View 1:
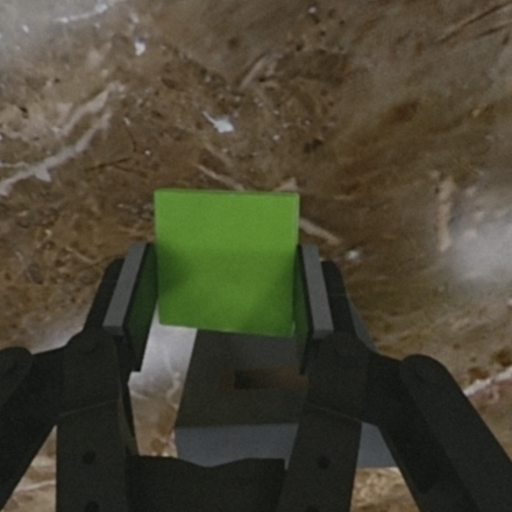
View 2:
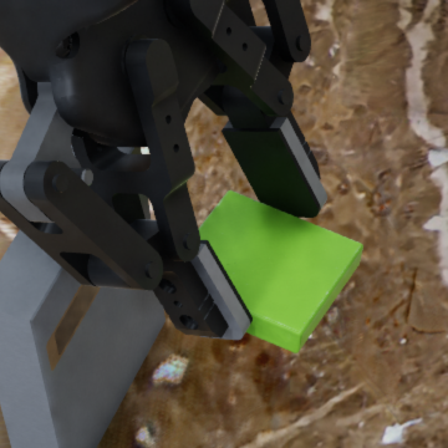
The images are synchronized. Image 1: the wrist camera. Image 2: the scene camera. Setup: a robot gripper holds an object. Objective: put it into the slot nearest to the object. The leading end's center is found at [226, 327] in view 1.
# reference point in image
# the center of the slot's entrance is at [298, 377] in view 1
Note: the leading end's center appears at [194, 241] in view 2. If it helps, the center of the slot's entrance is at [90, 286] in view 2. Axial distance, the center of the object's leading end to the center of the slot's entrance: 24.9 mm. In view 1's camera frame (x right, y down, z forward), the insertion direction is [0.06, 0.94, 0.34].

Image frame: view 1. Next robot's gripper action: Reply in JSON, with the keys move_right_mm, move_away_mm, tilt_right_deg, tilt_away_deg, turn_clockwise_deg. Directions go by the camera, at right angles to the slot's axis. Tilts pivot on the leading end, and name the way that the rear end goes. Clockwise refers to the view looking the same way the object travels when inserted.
{"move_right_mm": 26.2, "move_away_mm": 3.3, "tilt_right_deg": -4, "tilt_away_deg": -6, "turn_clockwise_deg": -10}
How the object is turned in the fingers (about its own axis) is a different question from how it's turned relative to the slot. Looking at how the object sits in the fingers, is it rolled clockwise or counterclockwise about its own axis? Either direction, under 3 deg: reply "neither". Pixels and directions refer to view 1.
Clockwise
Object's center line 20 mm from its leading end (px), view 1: [226, 273]
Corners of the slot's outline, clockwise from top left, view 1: [233, 370], [360, 365], [369, 384], [232, 389]
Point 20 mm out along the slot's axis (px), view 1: [298, 331]
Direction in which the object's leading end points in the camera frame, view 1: [-0.01, 0.97, 0.24]
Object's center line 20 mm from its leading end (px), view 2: [249, 264]
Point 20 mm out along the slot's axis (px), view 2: [147, 303]
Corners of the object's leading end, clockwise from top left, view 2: [229, 187], [225, 209], [157, 296], [160, 274]
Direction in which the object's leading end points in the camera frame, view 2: [-0.87, -0.39, 0.32]
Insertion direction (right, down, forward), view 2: [-0.89, -0.27, 0.36]
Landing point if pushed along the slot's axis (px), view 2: [124, 221]
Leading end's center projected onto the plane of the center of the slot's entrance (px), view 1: [230, 384]
